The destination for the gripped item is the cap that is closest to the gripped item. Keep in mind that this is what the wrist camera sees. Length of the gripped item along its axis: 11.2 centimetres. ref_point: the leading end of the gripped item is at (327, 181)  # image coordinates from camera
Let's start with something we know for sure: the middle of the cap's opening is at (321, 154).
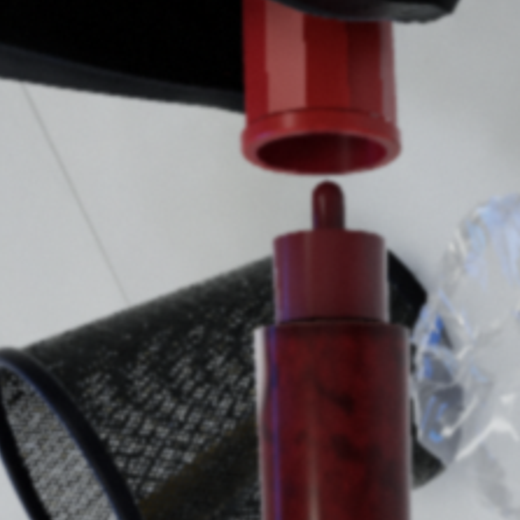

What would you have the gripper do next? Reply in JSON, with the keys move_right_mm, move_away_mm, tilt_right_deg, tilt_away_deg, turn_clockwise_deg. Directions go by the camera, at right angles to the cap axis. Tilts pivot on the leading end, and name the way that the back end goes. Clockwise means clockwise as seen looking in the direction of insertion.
{"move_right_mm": -0.4, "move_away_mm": -0.1, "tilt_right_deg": 1, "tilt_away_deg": 1, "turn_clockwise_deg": 0}
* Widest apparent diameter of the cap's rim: 131 px
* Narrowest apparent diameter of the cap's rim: 39 px
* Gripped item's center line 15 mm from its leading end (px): (332, 351)
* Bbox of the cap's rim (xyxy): [256, 133, 386, 172]
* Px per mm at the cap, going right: 11.0
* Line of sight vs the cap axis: 74°
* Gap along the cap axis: 2.3 mm
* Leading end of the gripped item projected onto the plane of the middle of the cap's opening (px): (326, 154)
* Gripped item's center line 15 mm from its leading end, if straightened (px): (334, 351)
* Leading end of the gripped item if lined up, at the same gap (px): (323, 181)
